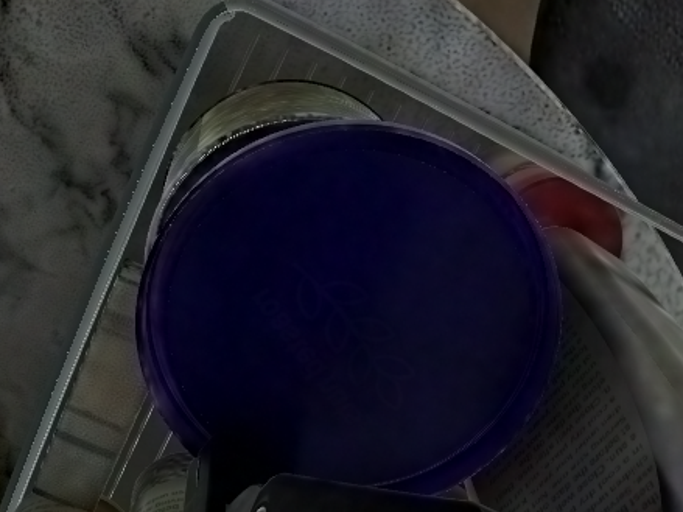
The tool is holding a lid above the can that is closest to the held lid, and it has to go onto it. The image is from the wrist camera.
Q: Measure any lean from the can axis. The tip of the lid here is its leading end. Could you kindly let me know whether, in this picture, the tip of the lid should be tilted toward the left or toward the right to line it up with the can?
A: The tip should be tilted toward the left.
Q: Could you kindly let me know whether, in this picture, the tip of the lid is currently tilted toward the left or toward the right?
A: The tip is tilted toward the right.
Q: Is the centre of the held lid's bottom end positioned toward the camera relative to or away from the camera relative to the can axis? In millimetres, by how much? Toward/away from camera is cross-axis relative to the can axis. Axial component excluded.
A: Toward, 6.2 mm
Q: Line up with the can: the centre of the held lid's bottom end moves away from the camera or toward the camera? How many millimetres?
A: Away, 6.2 mm
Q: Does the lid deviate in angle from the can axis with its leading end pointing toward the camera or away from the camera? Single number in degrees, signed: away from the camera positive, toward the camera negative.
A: +3
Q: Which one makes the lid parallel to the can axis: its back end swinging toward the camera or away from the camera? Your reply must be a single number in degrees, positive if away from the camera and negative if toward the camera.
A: +3
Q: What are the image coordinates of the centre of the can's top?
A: (306, 274)
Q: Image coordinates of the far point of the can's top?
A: (346, 407)
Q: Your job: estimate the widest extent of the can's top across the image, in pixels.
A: 322 px
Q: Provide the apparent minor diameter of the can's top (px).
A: 295 px
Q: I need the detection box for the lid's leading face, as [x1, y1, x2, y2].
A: [143, 120, 546, 493]
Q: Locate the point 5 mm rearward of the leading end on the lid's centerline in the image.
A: (350, 334)
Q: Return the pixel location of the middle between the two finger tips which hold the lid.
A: (240, 466)
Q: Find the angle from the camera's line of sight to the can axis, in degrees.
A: 22°
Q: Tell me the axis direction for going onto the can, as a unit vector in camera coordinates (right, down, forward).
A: [-0.14, -0.29, 0.95]
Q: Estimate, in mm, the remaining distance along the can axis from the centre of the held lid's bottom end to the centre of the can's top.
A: 47.9 mm
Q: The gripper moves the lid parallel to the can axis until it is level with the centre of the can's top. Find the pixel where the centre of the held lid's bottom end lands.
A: (323, 246)
